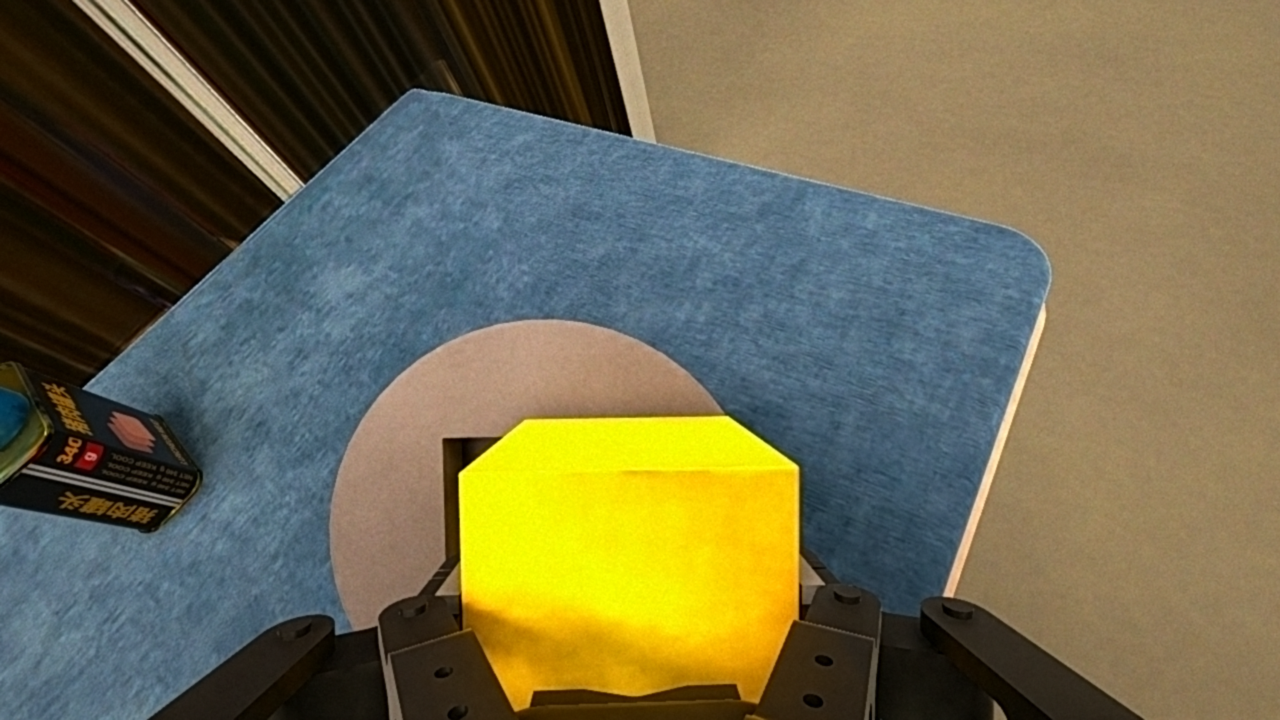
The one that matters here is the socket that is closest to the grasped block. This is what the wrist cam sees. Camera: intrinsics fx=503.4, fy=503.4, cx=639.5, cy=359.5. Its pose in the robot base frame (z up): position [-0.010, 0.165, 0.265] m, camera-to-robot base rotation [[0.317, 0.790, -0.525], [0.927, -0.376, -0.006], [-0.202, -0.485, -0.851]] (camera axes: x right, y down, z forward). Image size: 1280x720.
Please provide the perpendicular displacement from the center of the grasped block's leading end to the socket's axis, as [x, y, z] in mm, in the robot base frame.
[-3.6, -29.3, 2.3]

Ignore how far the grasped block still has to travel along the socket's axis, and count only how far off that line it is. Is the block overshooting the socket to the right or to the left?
right

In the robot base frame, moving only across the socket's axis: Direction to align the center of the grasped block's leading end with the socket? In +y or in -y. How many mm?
29.3 mm -y

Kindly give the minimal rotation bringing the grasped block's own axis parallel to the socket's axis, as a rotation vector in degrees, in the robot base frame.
[1, -1, -1]

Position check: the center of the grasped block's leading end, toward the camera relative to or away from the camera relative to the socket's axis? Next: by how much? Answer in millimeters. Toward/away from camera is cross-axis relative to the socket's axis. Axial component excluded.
14.4 mm toward

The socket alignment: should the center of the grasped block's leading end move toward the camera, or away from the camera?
Away

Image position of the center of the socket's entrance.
(546, 536)

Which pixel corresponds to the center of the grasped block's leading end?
(628, 518)

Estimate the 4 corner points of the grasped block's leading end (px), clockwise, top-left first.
(524, 419), (728, 416), (729, 614), (528, 620)

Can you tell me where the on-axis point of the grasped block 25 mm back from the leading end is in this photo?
(629, 548)

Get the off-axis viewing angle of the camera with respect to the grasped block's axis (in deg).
20

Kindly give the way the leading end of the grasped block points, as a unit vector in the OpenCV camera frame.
[-0.03, -0.04, 1.00]

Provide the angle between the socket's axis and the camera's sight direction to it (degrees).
23

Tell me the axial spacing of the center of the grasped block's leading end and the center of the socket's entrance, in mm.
2.2

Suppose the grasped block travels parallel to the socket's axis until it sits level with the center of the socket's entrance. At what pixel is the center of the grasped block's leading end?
(628, 516)

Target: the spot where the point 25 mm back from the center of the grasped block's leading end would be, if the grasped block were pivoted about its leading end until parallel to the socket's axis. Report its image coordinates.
(627, 547)
